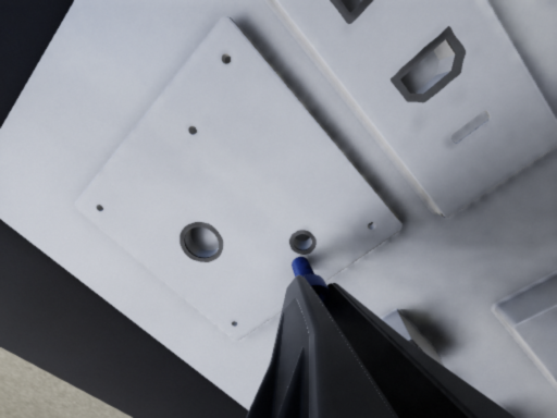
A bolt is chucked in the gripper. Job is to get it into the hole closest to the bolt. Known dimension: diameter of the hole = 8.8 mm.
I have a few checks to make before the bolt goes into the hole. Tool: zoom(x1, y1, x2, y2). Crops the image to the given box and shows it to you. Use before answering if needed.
zoom(260, 200, 370, 310)
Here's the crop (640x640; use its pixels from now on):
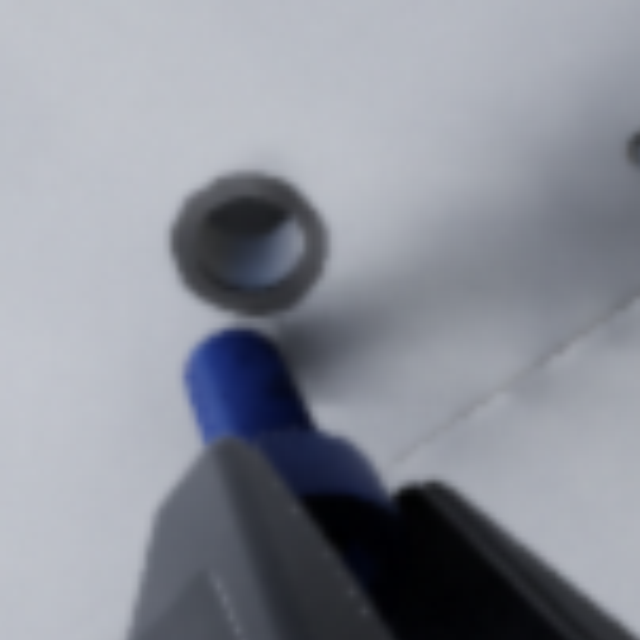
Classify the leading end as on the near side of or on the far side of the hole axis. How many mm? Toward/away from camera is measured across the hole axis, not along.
10.4 mm to the far side
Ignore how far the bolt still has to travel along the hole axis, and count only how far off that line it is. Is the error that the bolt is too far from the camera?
Yes
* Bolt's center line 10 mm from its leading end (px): (258, 432)
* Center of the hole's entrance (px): (248, 246)
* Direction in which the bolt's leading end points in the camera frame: [-0.12, -0.27, 0.96]
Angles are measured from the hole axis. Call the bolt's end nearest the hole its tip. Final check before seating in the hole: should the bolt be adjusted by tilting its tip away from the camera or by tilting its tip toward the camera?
It should be adjusted by tilting its tip 4° toward the camera.
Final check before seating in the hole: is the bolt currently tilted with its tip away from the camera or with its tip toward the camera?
It is tilted with its tip 4° away from the camera.
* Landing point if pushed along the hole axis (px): (232, 357)
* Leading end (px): (232, 369)
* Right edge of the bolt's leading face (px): (281, 364)
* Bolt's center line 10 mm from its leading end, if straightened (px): (232, 442)
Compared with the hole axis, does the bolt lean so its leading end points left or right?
Left
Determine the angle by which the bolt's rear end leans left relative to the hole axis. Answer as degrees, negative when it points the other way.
-12
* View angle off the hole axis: 28°
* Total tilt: 12°
